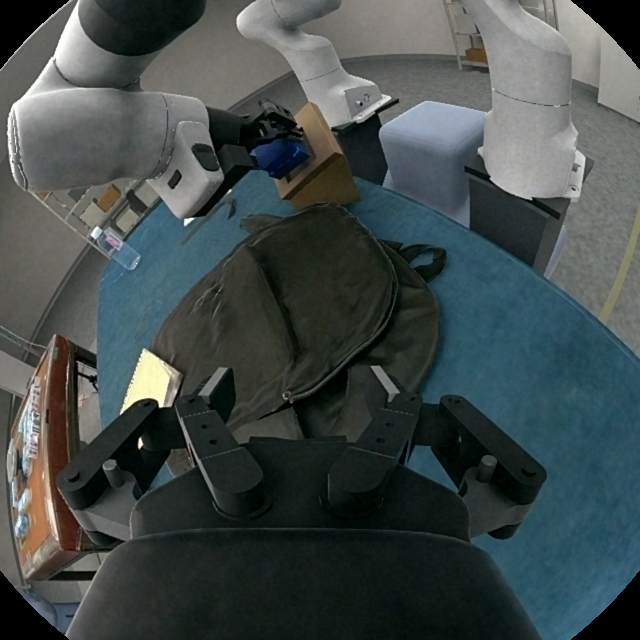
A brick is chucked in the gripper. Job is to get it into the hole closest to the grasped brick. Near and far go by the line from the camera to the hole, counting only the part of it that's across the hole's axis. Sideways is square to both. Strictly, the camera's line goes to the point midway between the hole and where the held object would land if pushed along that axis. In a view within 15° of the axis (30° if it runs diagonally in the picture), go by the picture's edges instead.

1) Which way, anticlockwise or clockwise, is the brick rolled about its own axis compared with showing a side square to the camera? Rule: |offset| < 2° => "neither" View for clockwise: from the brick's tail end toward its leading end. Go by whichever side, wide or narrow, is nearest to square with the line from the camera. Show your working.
Across its leading end, its midline runs from (274, 165) to (304, 141)
Square to the camera, that would run from (280, 171) to (298, 135)
So it's rolled about 33° clockwise
=> clockwise

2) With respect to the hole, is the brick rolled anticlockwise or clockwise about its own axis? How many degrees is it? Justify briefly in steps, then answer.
Across its leading end, its midline runs from (274, 165) to (304, 141)
Matched to the hole, that would run from (274, 165) to (304, 141)
So it's rolled about 0°
=> 0°

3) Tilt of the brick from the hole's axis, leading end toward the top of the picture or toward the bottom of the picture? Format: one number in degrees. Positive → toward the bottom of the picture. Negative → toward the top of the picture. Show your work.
Leading end at (289, 153)
30 mm back along its center line: (275, 147)
If it were straight, that would be at (273, 149)
The difference has a component of 2.7 px toward the top of the picture
At about 0.67 px/mm, that's 2.7 / 0.67 = 4.0 mm
Its tail end leans asin(4.0 / 30) = 8° that way, so its leading end points toward the bottom of the picture
=> 8

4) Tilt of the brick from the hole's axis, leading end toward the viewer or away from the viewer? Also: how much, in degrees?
4° away
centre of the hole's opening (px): (294, 154)
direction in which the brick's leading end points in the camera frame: [0.59, -0.14, 0.80]
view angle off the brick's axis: 48°
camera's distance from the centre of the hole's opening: 45.3 cm
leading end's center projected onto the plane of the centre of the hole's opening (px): (294, 154)
